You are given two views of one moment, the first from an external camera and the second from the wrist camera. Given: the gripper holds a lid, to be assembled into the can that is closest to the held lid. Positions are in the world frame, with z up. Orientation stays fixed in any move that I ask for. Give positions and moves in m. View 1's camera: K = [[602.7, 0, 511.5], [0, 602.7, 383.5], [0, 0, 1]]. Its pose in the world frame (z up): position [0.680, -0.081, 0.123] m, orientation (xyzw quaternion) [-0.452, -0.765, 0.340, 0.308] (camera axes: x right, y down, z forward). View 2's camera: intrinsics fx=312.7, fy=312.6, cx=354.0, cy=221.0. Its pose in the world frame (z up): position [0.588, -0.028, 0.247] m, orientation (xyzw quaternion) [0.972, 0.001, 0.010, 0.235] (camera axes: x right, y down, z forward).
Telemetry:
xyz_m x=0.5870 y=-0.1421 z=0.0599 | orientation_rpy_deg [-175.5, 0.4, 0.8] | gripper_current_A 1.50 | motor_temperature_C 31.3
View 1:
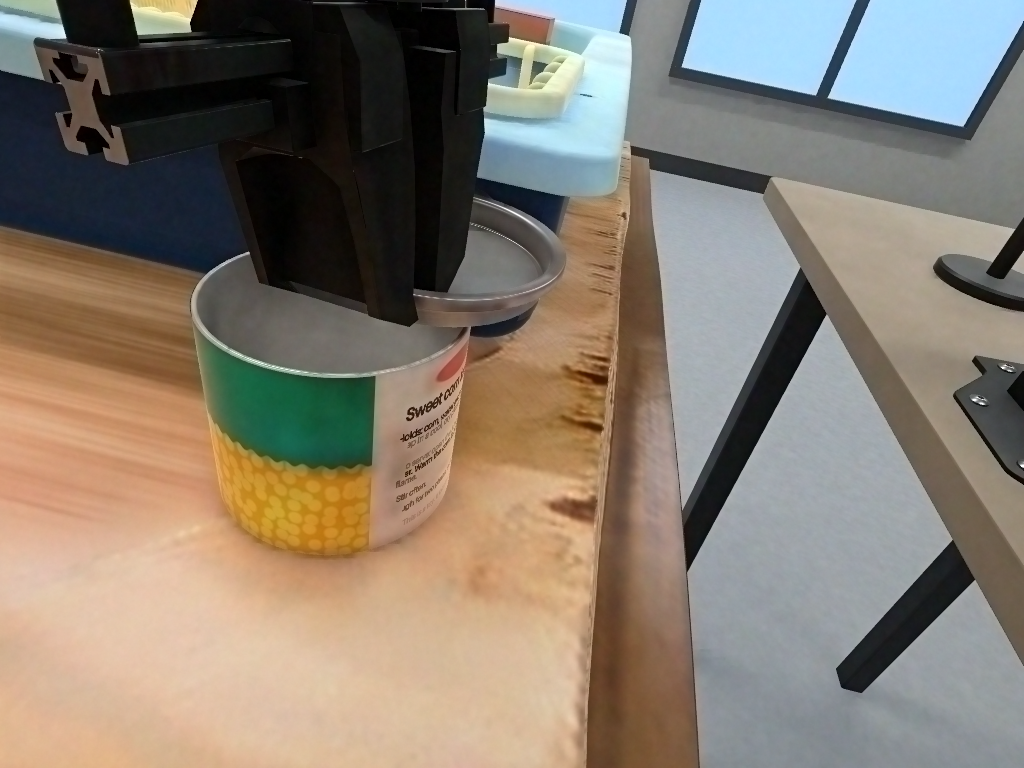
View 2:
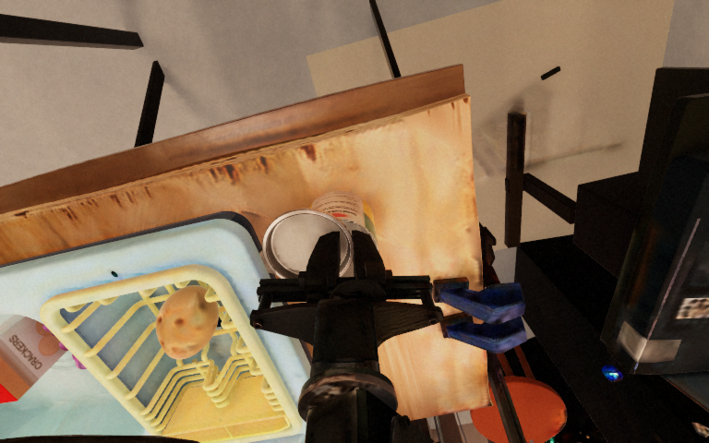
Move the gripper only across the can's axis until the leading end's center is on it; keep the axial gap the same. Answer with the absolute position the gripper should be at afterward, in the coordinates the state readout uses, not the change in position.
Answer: x=0.6068 y=-0.1543 z=0.0599
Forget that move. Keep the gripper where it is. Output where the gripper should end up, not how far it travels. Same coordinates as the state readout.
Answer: x=0.5870 y=-0.1421 z=0.0599
